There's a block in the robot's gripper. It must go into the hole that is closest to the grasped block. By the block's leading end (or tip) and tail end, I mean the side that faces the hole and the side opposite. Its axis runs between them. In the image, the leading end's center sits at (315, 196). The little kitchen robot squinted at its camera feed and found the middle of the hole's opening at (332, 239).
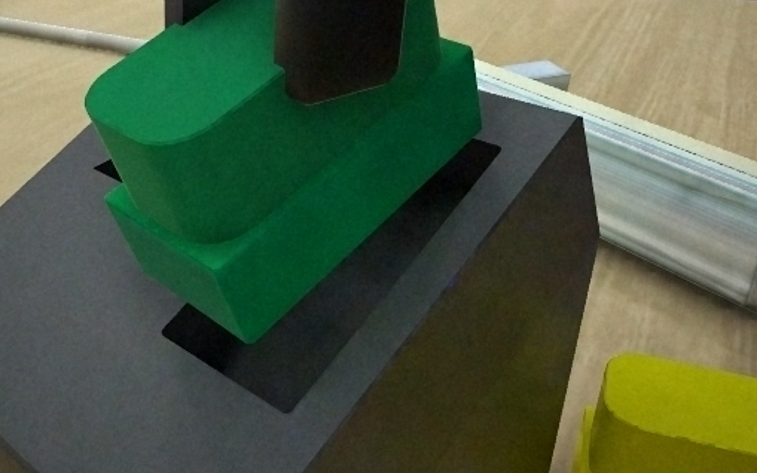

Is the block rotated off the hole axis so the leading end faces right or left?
left

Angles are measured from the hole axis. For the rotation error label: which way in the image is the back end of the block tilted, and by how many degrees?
Right, 6°

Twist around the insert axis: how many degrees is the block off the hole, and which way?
3°, clockwise

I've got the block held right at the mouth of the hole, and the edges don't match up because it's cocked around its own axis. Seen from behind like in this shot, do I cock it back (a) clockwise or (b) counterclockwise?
b

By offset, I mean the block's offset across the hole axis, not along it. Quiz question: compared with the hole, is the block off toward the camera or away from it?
Away from it

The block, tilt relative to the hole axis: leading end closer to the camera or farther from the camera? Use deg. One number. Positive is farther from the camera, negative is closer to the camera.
-1
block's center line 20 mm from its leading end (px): (289, 113)
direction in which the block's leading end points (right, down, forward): [0.23, 0.71, 0.67]
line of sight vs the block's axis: 49 degrees
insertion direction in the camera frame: [0.33, 0.65, 0.69]
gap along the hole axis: 9.6 mm
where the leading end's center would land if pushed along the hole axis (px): (331, 229)
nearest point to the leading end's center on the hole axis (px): (316, 207)
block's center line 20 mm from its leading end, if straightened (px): (278, 119)
